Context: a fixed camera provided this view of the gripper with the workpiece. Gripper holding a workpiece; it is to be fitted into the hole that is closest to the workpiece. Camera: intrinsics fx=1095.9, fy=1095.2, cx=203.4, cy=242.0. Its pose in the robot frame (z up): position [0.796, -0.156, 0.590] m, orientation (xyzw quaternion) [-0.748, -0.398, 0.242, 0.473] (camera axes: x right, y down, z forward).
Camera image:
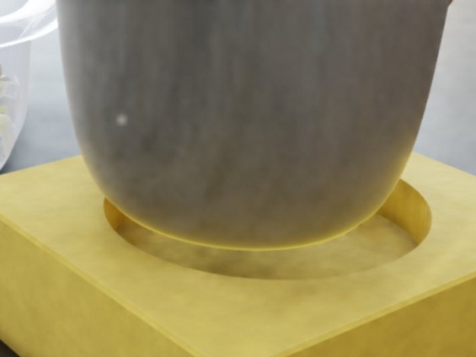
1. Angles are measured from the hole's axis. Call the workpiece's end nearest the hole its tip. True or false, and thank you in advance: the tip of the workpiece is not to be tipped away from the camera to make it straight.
True
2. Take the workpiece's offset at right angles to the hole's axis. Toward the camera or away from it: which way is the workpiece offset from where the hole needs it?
Toward
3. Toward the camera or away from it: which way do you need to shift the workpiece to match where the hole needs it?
Away
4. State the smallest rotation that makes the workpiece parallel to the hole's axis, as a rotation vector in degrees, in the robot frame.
[0, -3, 0]
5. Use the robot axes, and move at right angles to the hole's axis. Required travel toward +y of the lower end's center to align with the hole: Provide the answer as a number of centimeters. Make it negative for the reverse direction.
0.64
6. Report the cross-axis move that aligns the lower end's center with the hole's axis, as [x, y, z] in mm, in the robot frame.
[3.0, 6.4, 0.0]
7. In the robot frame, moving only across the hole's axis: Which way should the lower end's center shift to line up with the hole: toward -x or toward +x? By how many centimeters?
+x, 0.30 cm
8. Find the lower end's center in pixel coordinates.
(238, 188)
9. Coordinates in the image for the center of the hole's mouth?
(266, 203)
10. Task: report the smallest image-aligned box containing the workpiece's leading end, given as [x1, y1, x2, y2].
[103, 135, 373, 254]
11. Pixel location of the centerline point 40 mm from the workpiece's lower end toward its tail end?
(249, 27)
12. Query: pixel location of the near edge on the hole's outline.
(265, 280)
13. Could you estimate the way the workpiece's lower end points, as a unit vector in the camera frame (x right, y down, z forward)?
[-0.05, 0.88, 0.48]
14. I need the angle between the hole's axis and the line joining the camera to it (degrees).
66°
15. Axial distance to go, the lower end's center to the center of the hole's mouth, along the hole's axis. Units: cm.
0.44 cm
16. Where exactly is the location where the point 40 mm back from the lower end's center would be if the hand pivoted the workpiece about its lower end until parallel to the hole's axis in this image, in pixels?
(243, 25)
